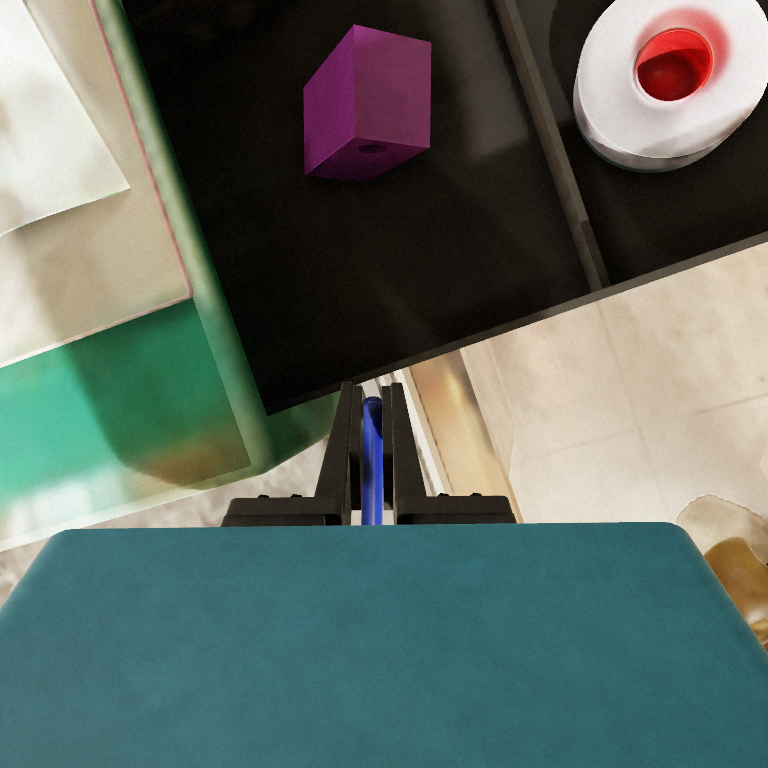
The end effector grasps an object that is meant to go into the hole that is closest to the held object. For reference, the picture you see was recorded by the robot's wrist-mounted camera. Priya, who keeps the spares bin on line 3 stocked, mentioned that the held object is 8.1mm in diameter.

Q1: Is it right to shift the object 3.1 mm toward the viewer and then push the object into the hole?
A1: Not yet. That move goes the wrong way. Swing the object's back end 3° toward the viewer, pivoting on its leading end. Move the object 3.1 mm away from the viewer. Then push it straight in.

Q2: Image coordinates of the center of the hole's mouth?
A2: (372, 149)

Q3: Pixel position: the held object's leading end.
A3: (373, 397)

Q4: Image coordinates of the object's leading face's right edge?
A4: (383, 397)

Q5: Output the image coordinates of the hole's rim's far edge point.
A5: (372, 153)

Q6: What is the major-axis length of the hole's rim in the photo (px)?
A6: 30 px

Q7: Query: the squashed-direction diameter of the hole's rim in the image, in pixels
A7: 9 px

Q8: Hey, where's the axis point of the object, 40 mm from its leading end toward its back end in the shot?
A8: (372, 501)

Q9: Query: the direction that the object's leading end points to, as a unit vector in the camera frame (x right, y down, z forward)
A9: [0.02, -0.99, -0.16]

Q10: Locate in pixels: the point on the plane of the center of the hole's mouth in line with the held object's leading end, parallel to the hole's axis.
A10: (373, 146)
